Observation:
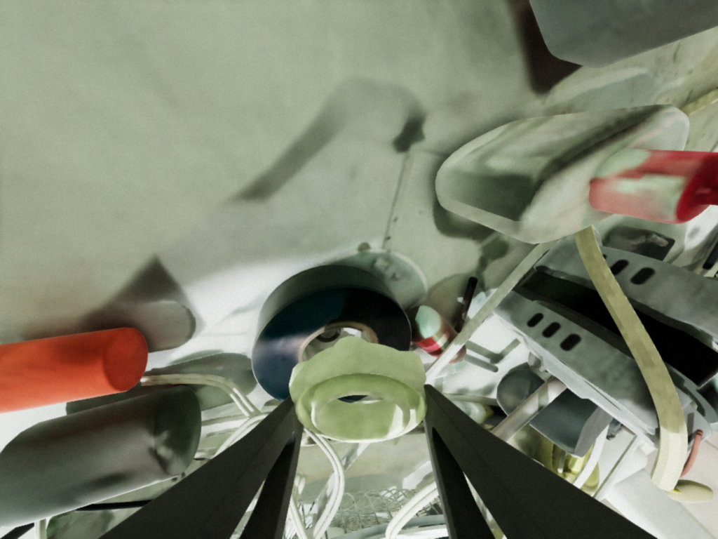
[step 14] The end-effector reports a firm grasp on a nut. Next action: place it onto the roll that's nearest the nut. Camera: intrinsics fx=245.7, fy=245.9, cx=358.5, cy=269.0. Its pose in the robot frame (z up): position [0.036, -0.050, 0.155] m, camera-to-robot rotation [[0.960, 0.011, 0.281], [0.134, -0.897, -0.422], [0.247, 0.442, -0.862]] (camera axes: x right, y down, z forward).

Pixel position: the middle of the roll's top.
(337, 356)

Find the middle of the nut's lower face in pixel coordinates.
(360, 382)

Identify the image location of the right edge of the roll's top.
(412, 332)

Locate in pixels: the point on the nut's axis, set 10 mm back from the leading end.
(360, 407)

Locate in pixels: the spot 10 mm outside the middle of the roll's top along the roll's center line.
(341, 373)

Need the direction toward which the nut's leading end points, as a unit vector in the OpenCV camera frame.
[0.00, -0.53, 0.85]

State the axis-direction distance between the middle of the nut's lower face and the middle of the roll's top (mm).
20.3 mm

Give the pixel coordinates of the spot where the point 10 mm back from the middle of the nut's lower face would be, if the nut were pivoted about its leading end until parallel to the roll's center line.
(367, 405)

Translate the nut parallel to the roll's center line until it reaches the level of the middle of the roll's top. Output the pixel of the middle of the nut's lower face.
(349, 347)

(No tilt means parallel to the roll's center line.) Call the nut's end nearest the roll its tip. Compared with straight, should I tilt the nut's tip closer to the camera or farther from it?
Farther from the camera.

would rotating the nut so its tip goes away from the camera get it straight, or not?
yes

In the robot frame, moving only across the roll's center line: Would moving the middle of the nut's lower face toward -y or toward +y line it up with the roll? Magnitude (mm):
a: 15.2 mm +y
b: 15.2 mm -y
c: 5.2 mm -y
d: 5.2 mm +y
c

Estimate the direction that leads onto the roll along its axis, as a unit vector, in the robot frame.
[0.00, 0.00, -1.00]

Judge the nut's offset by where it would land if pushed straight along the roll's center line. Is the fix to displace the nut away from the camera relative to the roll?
Yes

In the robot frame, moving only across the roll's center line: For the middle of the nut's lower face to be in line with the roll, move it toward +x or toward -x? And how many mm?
-x, 5.3 mm

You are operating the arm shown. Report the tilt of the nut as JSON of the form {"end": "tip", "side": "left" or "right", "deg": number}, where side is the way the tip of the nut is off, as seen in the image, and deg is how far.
{"end": "tip", "side": "right", "deg": 15}

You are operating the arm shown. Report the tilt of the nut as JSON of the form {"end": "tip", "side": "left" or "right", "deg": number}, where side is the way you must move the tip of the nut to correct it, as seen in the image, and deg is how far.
{"end": "tip", "side": "left", "deg": 15}

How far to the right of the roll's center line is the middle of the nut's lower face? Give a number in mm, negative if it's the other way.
6.6

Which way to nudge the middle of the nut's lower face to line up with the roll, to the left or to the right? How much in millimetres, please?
left, 6.6 mm

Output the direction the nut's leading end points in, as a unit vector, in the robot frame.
[0.23, 0.12, -0.97]
